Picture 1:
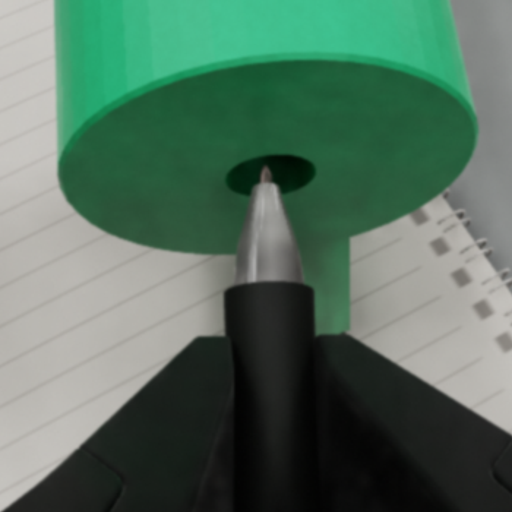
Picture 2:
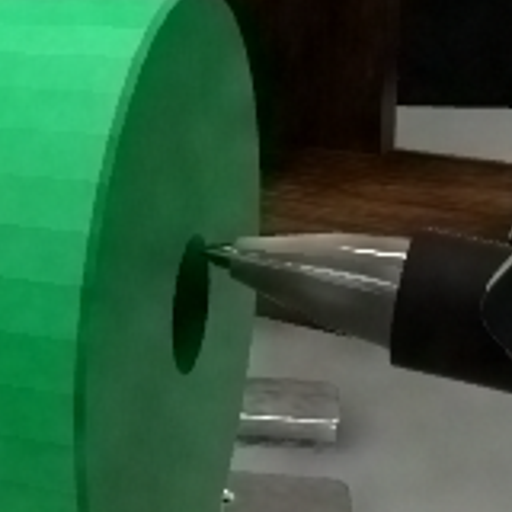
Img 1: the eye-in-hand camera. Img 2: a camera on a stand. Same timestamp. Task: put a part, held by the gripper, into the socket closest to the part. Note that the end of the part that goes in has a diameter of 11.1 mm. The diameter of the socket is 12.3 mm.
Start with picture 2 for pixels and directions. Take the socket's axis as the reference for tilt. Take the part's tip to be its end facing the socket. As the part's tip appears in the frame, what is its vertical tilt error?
Tip tilted up
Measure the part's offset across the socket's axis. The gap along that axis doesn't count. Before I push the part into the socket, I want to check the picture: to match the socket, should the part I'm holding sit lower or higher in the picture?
lower
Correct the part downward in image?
Yes
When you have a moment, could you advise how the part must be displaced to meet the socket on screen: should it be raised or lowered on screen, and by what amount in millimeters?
Lowered, 4.6 mm
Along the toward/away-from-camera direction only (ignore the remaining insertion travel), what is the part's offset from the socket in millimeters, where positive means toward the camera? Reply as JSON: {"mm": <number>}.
{"mm": 2.9}
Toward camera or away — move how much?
2.9 mm away from the camera.
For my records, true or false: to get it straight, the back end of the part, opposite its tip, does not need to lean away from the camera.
False
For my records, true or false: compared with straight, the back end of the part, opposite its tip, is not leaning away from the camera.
True
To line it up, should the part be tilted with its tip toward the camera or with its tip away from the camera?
Tilt it 2° with its tip toward the camera.
